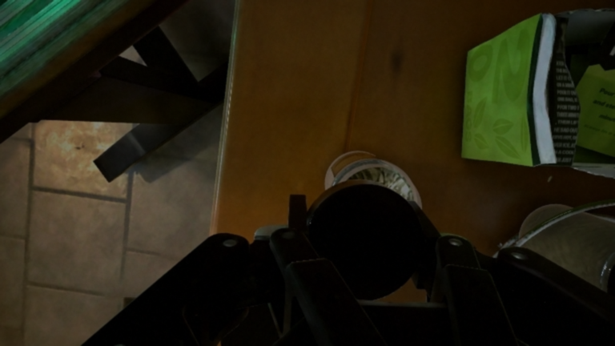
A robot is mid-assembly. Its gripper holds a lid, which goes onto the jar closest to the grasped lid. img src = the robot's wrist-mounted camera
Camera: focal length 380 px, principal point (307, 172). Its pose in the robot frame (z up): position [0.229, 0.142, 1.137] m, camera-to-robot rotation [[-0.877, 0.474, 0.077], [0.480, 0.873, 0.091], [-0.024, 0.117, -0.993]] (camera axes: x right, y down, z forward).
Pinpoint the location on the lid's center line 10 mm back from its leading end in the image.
(363, 242)

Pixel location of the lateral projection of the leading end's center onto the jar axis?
(386, 222)

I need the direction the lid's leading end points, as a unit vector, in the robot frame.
[0.08, -0.05, -1.00]

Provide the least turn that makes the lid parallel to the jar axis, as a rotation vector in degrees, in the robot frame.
[3, 5, 0]

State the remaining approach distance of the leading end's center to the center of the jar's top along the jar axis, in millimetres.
Hard to tell when looking along the axis: probably 16 to 35 mm. A side view would settle it.

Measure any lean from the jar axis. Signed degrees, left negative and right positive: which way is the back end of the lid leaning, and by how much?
+6°

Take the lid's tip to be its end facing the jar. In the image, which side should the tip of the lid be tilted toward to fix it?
Right

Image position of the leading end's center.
(357, 234)

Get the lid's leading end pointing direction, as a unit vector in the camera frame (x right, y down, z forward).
[-0.07, -0.13, 0.99]

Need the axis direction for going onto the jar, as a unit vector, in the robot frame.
[0.00, 0.00, -1.00]

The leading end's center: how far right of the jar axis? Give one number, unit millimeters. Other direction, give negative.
-11.0

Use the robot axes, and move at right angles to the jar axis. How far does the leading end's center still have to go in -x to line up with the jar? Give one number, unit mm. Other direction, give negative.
12.1

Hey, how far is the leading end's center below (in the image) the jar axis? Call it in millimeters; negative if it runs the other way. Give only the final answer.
5.0

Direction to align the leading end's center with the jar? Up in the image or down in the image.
up

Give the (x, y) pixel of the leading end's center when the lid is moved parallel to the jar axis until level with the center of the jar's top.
(350, 216)
